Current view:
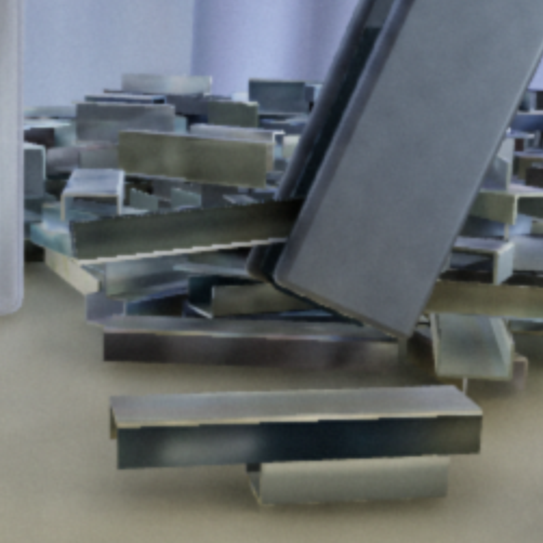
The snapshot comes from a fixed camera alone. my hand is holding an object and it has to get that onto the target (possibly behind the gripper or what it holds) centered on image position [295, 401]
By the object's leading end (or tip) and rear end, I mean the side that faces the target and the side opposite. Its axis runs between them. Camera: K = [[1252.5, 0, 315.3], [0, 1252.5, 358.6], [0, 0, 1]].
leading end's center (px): [241, 244]
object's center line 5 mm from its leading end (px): [237, 211]
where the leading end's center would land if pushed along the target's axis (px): [238, 346]
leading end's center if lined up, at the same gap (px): [299, 283]

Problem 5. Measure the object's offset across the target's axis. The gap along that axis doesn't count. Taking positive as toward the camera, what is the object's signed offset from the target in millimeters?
-29.5 mm

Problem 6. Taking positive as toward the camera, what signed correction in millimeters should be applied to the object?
+29.5 mm

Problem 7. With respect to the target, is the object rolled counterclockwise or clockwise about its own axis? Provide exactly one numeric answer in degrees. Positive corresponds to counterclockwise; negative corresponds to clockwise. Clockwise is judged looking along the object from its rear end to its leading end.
+1

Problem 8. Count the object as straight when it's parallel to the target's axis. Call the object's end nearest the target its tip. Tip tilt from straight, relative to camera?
6° toward the camera.

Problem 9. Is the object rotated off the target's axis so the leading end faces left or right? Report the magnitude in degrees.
right, 8°

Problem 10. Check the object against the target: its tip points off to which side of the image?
Right
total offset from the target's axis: 30.7 mm
